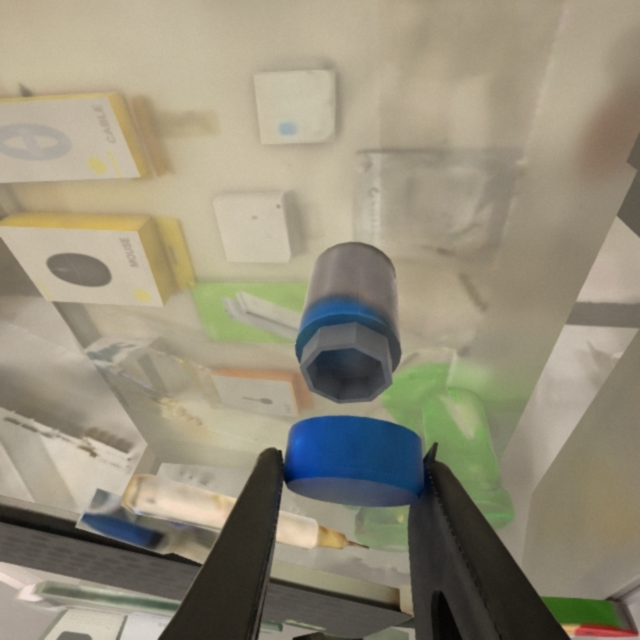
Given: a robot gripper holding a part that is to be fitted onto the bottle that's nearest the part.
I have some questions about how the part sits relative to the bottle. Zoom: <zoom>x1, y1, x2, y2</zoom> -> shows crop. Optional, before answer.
<zoom>230, 290, 490, 550</zoom>
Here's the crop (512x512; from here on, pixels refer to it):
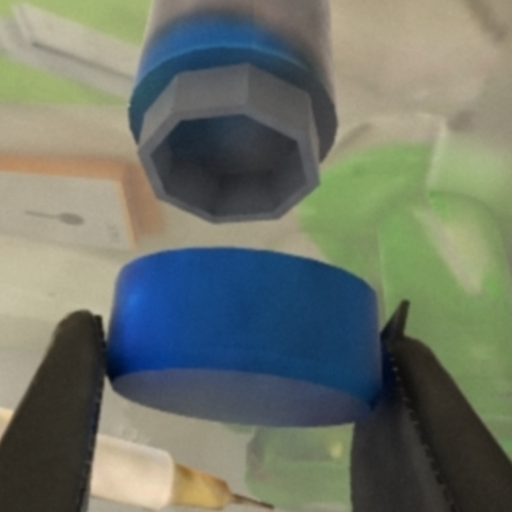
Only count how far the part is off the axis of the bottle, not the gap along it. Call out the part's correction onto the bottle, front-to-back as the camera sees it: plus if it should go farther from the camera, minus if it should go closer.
-2.4 mm
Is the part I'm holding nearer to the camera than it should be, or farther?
It's farther than it should be.
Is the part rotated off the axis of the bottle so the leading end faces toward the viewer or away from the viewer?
Toward
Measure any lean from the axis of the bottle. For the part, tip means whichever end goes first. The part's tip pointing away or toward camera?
toward
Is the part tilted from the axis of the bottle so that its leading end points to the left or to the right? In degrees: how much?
0°
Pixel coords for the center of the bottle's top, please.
[227, 169]
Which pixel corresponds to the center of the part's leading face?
[244, 295]
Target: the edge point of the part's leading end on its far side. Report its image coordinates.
[240, 331]
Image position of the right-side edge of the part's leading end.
[376, 307]
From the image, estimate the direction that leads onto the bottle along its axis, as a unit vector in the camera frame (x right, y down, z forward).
[0.11, -0.66, 0.74]
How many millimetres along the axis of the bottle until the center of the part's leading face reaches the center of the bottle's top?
14.2 mm
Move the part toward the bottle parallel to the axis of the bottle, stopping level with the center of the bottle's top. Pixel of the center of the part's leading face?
[249, 184]
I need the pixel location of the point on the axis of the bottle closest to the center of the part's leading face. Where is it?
[219, 279]
